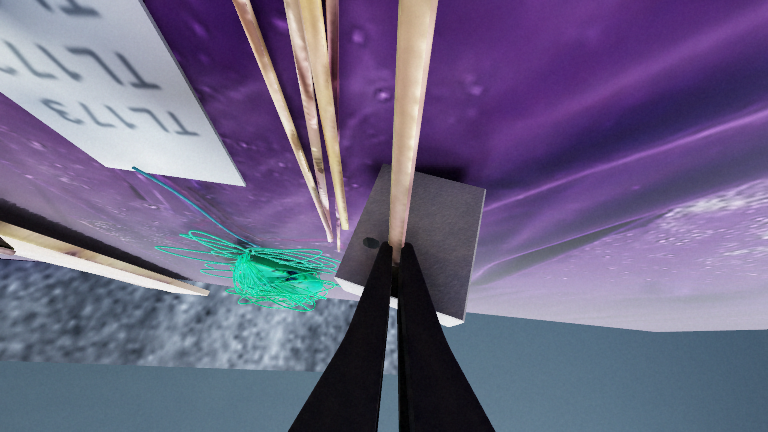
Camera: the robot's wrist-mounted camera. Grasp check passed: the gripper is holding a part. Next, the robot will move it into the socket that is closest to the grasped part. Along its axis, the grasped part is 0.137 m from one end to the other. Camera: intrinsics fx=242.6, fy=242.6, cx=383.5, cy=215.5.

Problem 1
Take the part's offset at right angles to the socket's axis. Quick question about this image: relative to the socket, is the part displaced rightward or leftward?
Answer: It's displaced rightward.

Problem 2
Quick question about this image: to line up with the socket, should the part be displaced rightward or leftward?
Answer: It should be displaced leftward.

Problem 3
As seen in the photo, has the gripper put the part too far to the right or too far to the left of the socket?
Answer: It has put it too far to the right.

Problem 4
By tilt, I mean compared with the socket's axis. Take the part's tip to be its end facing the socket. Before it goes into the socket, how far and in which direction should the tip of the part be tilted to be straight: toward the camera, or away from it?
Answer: 4° away from the camera

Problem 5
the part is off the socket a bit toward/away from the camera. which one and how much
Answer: toward, 8.5 mm
